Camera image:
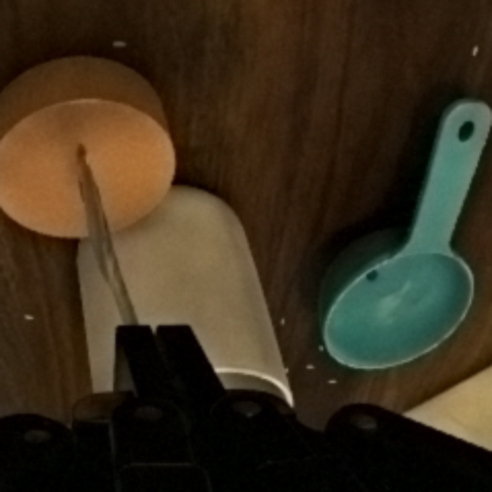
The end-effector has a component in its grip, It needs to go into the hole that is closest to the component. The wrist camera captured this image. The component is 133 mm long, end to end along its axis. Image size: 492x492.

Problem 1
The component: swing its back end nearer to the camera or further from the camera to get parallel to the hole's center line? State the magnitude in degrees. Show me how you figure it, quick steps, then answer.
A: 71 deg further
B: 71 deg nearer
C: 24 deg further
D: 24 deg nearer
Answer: If it were straight, the component would be seen about 45° from end-on
It's seen about 21° from end-on
Its back end leans 45 - 21 = 24° nearer to the camera, so its leading end points further from the camera
Answer: C

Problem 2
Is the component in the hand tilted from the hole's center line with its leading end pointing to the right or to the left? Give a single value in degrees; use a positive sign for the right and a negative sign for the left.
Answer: -4

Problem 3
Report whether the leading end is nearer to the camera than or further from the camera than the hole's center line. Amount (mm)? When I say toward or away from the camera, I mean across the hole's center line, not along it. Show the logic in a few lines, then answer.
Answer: Leading end at [87, 197], hole at [83, 174]
Gap along the axis ≈ 35.9 mm
Pushed straight in, it lands at [77, 130]
Its miss has a component of 45.1 px nearer to the camera
Scale that way ≈ 2.0 px/mm
Offset = 45.1 / 2.0 = 22.6 mm
Answer: 22.6 mm nearer

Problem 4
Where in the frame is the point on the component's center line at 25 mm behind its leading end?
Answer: [97, 225]

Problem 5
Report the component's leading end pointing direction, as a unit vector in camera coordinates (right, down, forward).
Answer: [-0.09, -0.48, 0.87]

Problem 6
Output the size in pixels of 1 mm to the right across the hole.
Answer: 2.6

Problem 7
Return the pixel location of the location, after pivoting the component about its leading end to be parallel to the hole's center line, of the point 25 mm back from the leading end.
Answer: [96, 253]

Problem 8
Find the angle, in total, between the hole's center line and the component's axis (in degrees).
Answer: 25
